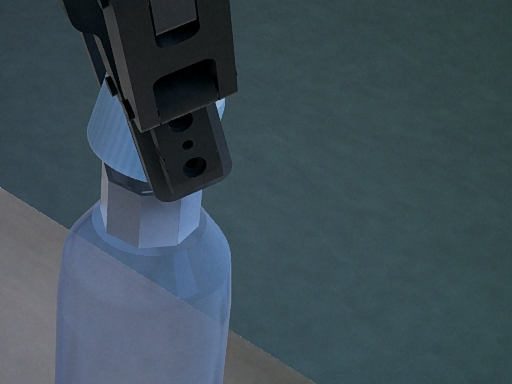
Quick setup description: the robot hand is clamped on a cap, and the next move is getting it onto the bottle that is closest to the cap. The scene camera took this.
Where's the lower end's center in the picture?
(146, 148)
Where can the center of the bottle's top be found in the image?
(152, 165)
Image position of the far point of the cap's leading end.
(147, 116)
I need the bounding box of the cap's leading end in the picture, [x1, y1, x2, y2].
[85, 113, 205, 186]
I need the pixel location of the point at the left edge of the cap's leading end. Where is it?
(85, 133)
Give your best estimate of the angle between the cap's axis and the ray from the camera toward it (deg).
59°
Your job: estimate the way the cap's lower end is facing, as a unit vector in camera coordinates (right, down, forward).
[-0.31, 0.80, 0.52]
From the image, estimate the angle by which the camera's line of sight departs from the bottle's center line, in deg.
53°
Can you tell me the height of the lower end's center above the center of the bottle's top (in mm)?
6.5 mm
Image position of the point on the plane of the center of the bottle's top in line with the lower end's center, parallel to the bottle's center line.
(144, 167)
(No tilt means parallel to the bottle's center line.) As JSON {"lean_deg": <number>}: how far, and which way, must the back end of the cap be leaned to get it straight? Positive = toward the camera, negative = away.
{"lean_deg": 4}
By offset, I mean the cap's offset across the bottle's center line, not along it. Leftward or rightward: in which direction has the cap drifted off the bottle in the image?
Leftward
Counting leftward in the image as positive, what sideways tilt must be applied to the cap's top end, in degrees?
13°
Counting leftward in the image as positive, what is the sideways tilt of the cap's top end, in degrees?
-13°
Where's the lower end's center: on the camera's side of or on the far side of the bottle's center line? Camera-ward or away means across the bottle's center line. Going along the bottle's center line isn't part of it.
Camera's side
